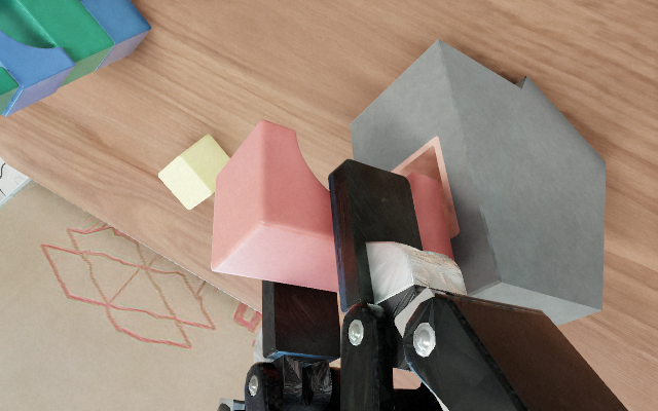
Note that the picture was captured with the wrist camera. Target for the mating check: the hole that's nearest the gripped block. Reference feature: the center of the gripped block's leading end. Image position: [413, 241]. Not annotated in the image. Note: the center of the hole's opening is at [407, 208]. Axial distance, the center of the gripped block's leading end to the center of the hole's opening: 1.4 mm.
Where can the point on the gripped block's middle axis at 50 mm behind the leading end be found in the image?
[269, 204]

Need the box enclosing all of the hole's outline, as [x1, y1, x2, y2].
[372, 144, 452, 270]

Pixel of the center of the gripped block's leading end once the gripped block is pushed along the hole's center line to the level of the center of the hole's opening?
[417, 242]

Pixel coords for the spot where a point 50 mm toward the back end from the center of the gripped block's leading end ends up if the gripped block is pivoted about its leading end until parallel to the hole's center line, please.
[272, 198]

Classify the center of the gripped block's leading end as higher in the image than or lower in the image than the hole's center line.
lower

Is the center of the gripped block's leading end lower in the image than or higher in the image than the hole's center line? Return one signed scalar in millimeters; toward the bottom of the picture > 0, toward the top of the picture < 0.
9.4

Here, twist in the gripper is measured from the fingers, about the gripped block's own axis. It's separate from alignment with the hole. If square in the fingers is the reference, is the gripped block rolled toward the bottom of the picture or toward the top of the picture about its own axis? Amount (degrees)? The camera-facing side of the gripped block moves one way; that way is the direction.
down, 1°

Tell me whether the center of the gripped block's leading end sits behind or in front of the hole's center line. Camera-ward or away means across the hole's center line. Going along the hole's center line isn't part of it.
in front

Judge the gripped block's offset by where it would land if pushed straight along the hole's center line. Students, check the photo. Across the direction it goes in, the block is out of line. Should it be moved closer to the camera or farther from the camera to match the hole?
Farther

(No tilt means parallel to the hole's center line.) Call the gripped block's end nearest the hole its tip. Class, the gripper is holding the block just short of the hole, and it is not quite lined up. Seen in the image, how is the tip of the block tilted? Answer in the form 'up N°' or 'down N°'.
up 2°

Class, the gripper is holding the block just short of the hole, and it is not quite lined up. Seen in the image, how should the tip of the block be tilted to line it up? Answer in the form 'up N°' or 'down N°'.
down 2°

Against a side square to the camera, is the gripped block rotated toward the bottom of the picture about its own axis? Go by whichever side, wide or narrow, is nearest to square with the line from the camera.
no
